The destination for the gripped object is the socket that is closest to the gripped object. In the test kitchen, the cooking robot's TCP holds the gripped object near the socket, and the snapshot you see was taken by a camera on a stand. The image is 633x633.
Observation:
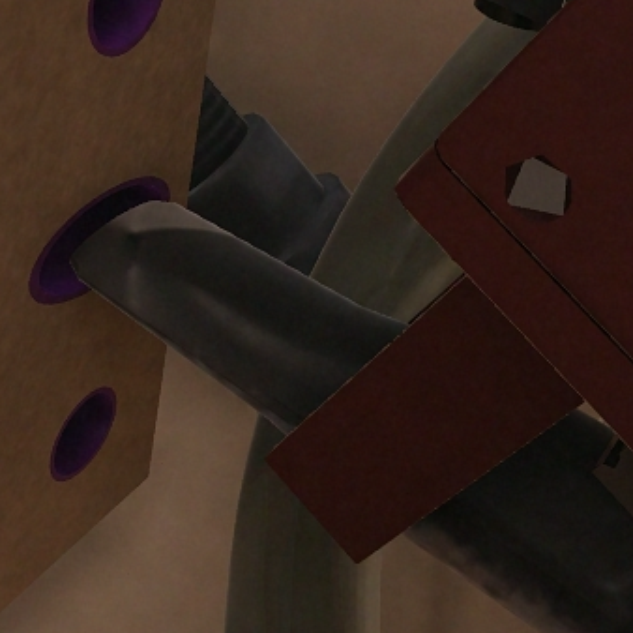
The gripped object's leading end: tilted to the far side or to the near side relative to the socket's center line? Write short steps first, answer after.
If it were straight, the gripped object would be seen about 62° from end-on
It's seen about 66° from end-on
Its tail end leans 66 - 62 = 4° to the far side, so its leading end points to the near side
=> near side
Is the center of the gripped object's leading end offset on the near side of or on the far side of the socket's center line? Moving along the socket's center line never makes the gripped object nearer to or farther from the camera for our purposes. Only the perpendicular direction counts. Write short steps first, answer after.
Leading end at (116, 231), socket at (104, 238)
Gap along the axis ≈ 2.7 mm
Pushed straight in, it lands at (105, 225)
Its miss has a component of 4.9 px to the near side
Scale that way ≈ 2.56 px/mm
Offset = 4.9 / 2.56 = 1.9 mm
=> near side
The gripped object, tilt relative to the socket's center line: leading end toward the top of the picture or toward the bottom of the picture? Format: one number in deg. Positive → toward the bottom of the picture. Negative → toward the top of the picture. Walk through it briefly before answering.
Leading end at (116, 231)
50 mm back along its center line: (338, 375)
If it were straight, that would be at (347, 347)
The difference has a component of 28.4 px toward the bottom of the picture
At about 5.84 px/mm, that's 28.4 / 5.84 = 4.9 mm
Its tail end leans asin(4.9 / 50) = 6° that way, so its leading end points toward the top of the picture
=> -6
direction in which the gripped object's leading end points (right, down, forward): [-0.81, -0.49, 0.33]
